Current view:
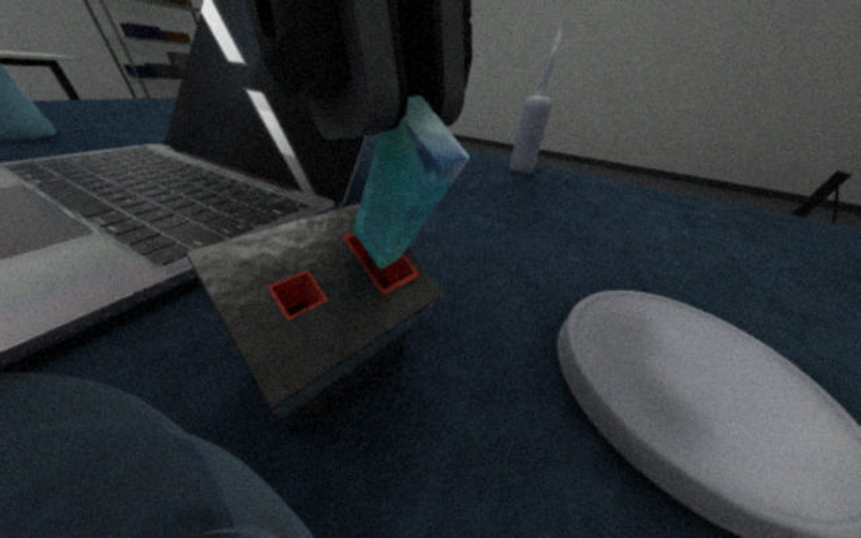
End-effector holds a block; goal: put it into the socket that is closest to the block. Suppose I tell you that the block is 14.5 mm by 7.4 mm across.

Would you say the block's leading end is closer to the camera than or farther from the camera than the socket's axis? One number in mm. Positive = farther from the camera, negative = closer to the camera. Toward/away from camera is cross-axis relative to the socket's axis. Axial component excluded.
+0.2
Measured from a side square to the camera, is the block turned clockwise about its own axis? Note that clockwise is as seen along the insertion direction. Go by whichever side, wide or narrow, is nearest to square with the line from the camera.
yes
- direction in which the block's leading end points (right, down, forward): [-0.39, 0.38, 0.84]
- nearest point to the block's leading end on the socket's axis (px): (384, 249)
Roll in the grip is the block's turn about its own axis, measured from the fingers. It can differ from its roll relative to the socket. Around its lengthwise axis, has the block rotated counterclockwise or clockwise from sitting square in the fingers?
counterclockwise
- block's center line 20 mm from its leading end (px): (394, 206)
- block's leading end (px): (376, 245)
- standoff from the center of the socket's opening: 3.8 mm
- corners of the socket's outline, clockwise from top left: (347, 238), (380, 226), (414, 272), (383, 289)
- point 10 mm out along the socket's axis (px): (390, 237)
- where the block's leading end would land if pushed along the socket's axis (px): (373, 252)
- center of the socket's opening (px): (381, 256)
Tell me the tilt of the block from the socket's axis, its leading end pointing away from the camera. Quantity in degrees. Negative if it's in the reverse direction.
+6
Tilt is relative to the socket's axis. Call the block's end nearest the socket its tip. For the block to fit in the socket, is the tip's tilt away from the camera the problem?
Yes
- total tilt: 7 degrees
